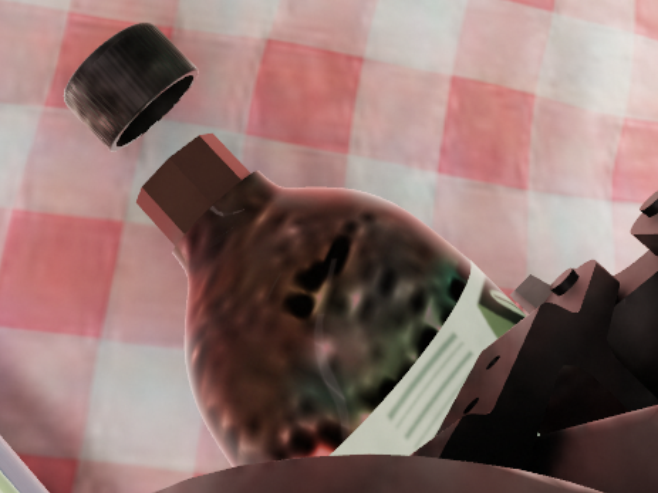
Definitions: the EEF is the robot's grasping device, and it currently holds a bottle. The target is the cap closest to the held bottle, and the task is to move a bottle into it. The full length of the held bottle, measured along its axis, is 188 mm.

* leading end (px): [174, 166]
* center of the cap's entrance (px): [156, 111]
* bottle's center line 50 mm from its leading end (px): [328, 331]
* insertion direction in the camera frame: [-0.70, -0.71, 0.07]
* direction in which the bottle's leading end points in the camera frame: [-0.70, -0.69, 0.18]
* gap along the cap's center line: 1.34 cm
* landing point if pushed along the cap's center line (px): [135, 125]
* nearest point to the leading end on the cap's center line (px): [194, 150]

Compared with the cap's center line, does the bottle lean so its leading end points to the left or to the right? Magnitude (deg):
0 degrees

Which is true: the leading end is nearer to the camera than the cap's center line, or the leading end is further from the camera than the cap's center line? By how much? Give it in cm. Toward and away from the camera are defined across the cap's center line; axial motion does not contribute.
nearer, 0.44 cm

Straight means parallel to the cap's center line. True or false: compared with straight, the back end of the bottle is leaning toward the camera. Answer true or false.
true

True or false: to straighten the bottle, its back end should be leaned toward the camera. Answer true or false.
false
